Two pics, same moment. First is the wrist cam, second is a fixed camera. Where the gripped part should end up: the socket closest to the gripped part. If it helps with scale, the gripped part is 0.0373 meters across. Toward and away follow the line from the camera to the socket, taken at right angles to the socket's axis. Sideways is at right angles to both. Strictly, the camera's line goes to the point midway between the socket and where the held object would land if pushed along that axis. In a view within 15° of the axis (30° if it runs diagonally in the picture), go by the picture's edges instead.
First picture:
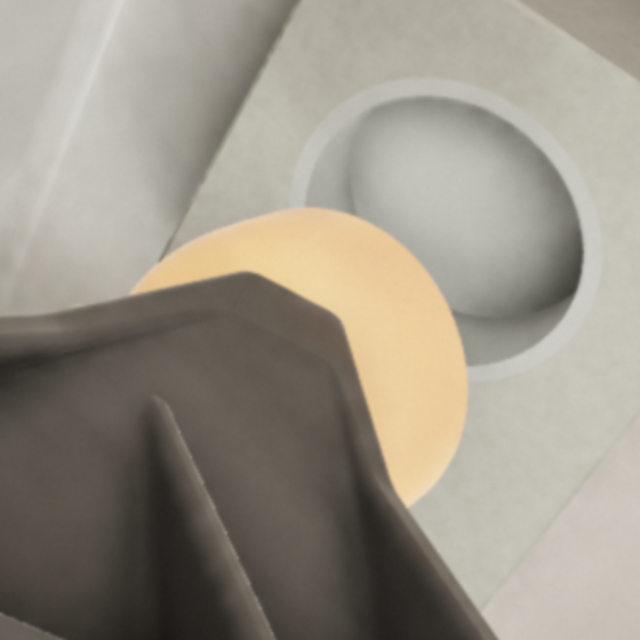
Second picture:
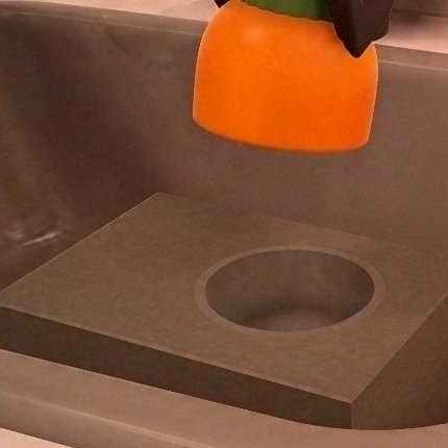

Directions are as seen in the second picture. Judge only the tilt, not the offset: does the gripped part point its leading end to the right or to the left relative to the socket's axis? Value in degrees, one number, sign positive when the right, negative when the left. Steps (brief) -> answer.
Leading end at (280, 127)
20 mm back along its center line: (292, 31)
If it were straight, that would be at (277, 32)
The difference has a component of 15.9 px to the right
At about 4.99 px/mm, that's 15.9 / 4.99 = 3.2 mm
Its back end leans asin(3.2 / 20) = 9° that way, so its leading end points to the left
So: -9

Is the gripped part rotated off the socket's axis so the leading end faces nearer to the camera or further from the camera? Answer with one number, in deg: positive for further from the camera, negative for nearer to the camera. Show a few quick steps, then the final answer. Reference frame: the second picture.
Leading end at (280, 127)
20 mm back along its center line: (292, 31)
If it were straight, that would be at (277, 32)
The difference has a component of 3.1 px further from the camera
At about 1.42 px/mm, that's 3.1 / 1.42 = 2.2 mm
Its back end leans asin(2.2 / 20) = 6° that way, so its leading end points nearer to the camera
So: -6

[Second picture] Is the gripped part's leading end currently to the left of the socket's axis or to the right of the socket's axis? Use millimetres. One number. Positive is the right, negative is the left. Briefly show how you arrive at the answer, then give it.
Leading end at (280, 127), socket at (289, 287)
Gap along the axis ≈ 37.7 mm
Pushed straight in, it lands at (285, 287)
Its miss has a component of 4.0 px to the left
Scale that way ≈ 4.49 px/mm
Offset = 4.0 / 4.49 = 0.9 mm
So: -0.9

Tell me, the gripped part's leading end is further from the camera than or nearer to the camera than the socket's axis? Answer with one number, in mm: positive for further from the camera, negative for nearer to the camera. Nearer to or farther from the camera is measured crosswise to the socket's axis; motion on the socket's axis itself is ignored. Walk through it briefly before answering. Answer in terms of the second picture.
The second picture: leading end at (280, 127), socket at (289, 287)
The first picture: leading end at (321, 365), socket at (439, 236)
Let g be the gap along the axis, d the offset away from the second picture's camera, and s the offset to the right in the second picture
s ≈ -0.9 mm
In the second picture it looks 33.4 mm out along the axis: 0.88 g + 0.47 d = 33.4
In the first picture it looks 0.3 mm across the axis (right is positive): -0.78 d - 0.62 s = 0.3
Solving: g = 37.8 mm, d = 0.3 mm
So: 0.3

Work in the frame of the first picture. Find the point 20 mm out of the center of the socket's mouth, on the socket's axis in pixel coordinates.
(382, 297)

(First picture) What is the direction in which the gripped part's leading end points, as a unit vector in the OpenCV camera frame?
[0.56, -0.23, 0.80]

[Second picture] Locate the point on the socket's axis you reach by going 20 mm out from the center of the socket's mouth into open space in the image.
(286, 206)

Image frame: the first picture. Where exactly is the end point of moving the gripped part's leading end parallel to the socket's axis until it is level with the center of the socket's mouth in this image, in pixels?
(436, 242)
